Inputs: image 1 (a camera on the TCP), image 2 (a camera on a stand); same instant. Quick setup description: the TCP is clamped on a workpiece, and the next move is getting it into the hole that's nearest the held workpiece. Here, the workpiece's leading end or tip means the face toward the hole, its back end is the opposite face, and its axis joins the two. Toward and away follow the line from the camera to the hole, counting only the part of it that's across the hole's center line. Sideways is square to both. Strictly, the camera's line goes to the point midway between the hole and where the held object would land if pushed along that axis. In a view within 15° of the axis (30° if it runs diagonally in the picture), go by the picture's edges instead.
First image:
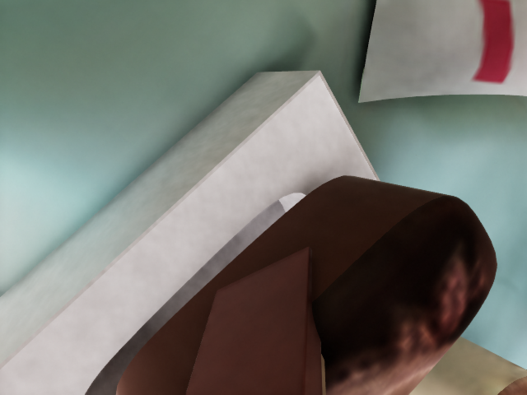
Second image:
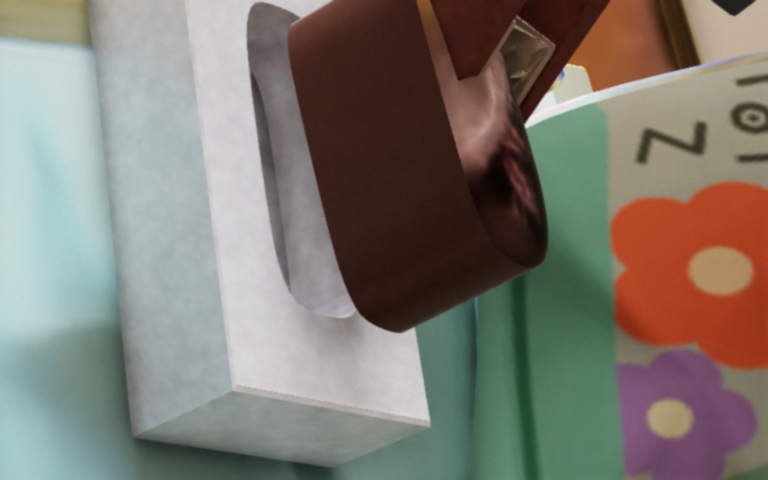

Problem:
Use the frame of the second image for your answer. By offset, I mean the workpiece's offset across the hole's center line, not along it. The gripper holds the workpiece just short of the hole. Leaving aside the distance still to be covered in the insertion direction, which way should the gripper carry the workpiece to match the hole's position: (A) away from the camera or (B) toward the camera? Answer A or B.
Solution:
A
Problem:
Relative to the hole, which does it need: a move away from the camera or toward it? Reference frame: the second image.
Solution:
away
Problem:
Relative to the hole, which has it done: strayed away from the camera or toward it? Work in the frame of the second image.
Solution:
toward
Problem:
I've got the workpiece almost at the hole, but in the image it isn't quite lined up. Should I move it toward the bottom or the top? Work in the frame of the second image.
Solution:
top
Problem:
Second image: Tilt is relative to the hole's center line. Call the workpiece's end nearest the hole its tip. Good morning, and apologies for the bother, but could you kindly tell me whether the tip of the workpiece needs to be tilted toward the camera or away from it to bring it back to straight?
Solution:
Away
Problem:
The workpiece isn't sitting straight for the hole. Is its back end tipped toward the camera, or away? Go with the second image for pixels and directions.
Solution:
Away
